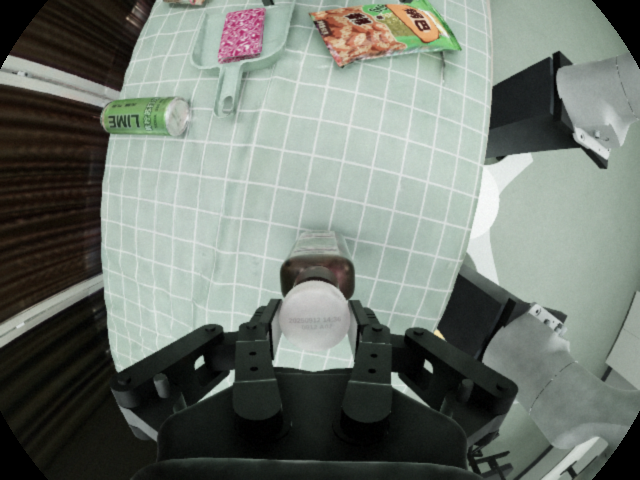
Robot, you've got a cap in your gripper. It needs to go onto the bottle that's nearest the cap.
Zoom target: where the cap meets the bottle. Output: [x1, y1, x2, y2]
[250, 240, 360, 350]
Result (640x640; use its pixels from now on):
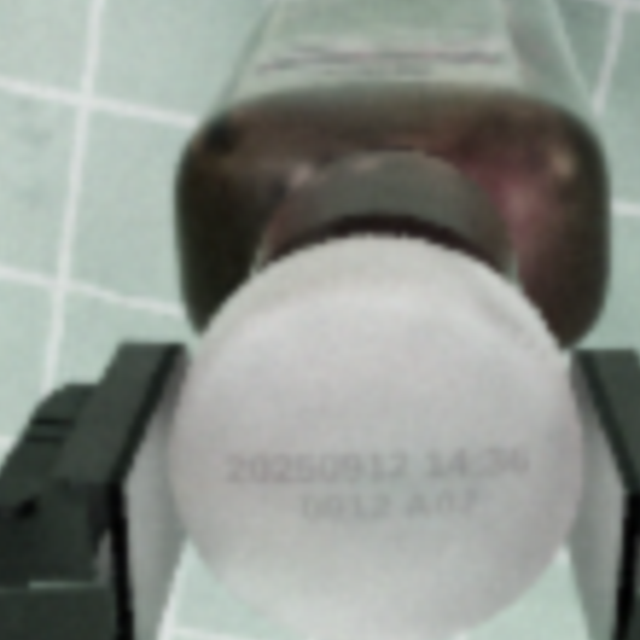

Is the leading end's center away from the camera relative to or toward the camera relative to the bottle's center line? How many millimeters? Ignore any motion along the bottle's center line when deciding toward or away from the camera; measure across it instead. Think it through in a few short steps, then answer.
Leading end at (377, 420), bottle at (381, 348)
Gap along the axis ≈ 17.4 mm
Pushed straight on, it lands at (384, 350)
Its miss has a component of 2.3 px away from the camera
Scale that way ≈ 7.6 px/mm
Offset = 2.3 / 7.6 = 0.3 mm
Answer: away, 0.3 mm

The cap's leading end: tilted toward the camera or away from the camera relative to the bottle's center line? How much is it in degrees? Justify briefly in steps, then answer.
Leading end at (377, 420)
10 mm back along its center line: (376, 458)
If it were straight, that would be at (373, 466)
The difference has a component of 7.9 px toward the camera
At about 8.49 px/mm, that's 7.9 / 8.49 = 0.9 mm
Its rear end leans asin(0.9 / 10) = 5° that way, so its leading end points away from the camera
Answer: away, 5°
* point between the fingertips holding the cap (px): (377, 451)
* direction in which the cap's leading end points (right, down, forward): [-0.01, -0.11, 0.99]
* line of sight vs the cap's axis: 23°
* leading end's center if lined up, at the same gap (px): (374, 417)
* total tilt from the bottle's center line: 6°
